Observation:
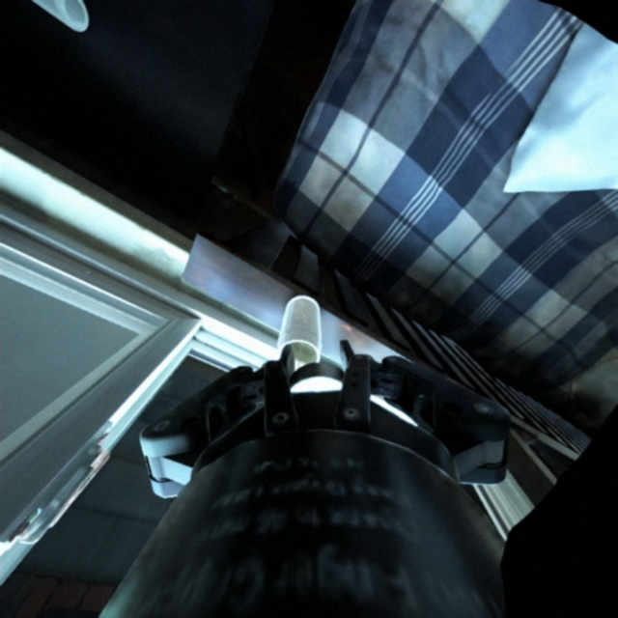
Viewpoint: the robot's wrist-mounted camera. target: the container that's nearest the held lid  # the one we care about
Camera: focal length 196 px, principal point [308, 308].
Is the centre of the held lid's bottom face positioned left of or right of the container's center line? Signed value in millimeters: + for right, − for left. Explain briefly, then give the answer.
Leading end at [318, 385], container at [298, 356]
Gap along the axis ≈ 34.9 mm
Pushed straight on, it lands at [317, 352]
Its miss has a component of 18.7 px right
Scale that way ≈ 1.12 px/mm
Offset = 18.7 / 1.12 = 16.7 mm
Answer: 16.7
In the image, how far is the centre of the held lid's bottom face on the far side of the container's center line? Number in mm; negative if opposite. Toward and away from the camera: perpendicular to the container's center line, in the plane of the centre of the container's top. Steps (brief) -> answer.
Leading end at [318, 385], container at [298, 356]
Gap along the axis ≈ 34.9 mm
Pushed straight on, it lands at [317, 352]
Its miss has a component of 4.5 px closer to the camera
Scale that way ≈ 0.85 px/mm
Offset = 4.5 / 0.85 = 5.3 mm
Answer: -5.3
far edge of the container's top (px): [298, 372]
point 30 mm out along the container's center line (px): [296, 384]
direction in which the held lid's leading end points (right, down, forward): [0.01, -0.44, 0.90]
